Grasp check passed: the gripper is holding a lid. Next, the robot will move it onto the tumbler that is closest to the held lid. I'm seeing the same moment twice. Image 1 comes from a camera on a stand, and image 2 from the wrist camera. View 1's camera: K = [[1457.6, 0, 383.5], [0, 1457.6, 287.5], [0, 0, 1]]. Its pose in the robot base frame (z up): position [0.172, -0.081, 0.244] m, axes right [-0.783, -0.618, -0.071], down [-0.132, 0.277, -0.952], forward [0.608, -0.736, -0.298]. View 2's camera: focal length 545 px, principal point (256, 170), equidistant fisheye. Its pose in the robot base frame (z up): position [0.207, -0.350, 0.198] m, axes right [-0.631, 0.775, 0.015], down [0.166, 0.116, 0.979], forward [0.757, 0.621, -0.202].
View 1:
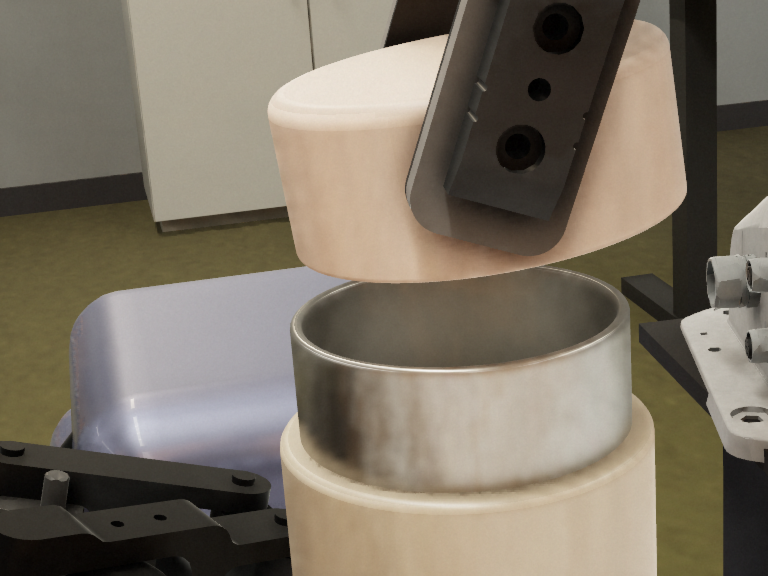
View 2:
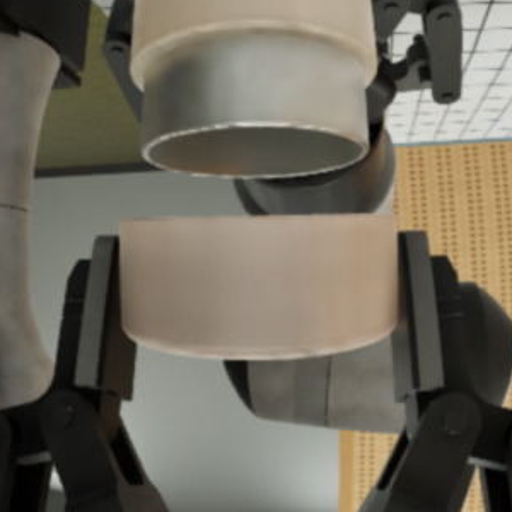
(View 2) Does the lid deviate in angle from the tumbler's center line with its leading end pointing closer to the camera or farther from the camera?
Closer
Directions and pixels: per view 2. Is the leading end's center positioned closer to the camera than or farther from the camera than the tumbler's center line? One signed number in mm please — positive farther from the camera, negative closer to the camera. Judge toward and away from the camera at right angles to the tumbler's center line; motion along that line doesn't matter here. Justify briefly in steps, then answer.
View 2: leading end at (257, 217), tumbler at (255, 157)
View 1: leading end at (489, 216), tumbler at (458, 309)
Let g be the gap along the axis, d the offset away from view 2's camera, and s the offset to the right in view 2
s ≈ 0.4 mm
In view 2 it looks 13.9 mm out along the axis: 0.97 g + 0.23 d = 13.9
In view 1 it looks 5.9 mm across the axis (right is positive): -1.0 d + 0.05 s = 5.9
Solving: g = 15.7 mm, d = -5.9 mm
So: -5.9
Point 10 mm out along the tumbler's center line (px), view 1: (454, 251)
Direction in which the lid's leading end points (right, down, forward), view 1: [0.18, 0.94, 0.30]
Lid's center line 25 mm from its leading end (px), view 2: (259, 323)
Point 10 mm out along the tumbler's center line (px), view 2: (255, 197)
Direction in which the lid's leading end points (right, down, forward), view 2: [-0.02, -1.00, 0.09]
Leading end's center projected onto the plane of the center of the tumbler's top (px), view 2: (256, 151)
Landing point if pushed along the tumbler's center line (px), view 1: (493, 307)
